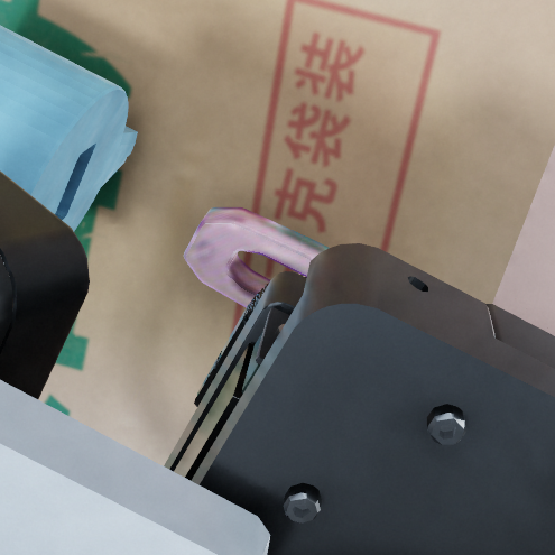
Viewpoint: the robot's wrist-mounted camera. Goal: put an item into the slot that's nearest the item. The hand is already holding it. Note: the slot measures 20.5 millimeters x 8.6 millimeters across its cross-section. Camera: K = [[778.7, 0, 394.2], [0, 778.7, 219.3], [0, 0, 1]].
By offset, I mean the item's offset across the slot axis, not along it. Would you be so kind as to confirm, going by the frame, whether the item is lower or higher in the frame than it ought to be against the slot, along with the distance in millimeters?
Higher, 3.3 mm
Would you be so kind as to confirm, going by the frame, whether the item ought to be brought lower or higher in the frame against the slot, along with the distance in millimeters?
Lower, 3.3 mm
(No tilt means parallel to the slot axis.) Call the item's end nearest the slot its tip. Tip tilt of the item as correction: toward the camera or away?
As correction, the tip should be tilted 2° away from the camera.
